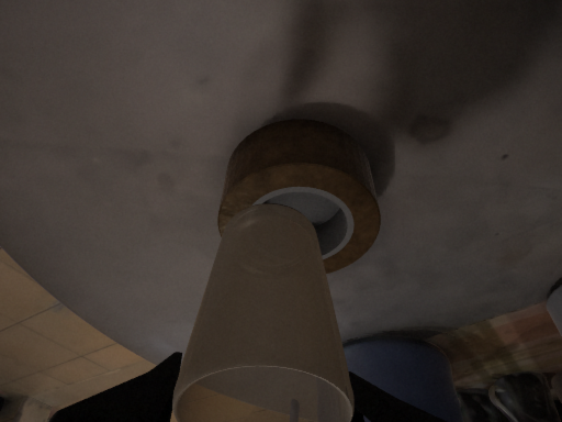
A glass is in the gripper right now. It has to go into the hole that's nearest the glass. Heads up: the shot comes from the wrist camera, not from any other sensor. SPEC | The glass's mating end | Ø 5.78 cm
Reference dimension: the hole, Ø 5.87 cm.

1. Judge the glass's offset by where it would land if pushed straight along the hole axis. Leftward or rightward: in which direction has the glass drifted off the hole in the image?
Leftward
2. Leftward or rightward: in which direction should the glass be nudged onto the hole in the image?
Rightward
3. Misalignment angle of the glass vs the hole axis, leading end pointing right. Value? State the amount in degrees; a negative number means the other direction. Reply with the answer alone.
-1
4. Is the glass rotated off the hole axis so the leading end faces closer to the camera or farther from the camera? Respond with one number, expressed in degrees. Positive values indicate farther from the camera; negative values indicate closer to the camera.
7
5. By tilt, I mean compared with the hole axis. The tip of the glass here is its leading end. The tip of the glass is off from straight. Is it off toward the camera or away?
away
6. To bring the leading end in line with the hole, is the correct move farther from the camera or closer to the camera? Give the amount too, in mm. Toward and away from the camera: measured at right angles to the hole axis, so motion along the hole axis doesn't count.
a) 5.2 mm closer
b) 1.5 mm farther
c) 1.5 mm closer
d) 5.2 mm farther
d
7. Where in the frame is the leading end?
[270, 238]
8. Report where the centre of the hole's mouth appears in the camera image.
[298, 228]
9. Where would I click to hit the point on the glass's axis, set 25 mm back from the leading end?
[268, 270]
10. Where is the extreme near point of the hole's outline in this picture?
[300, 191]
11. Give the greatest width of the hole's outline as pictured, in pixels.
97
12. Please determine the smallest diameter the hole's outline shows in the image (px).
68
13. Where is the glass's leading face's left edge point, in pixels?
[224, 238]
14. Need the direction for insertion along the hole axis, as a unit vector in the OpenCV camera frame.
[0.02, -0.69, 0.72]
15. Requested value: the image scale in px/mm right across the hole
1.7
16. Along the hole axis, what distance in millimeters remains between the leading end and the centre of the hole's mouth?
13.7 mm
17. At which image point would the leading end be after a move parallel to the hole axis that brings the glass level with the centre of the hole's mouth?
[271, 222]
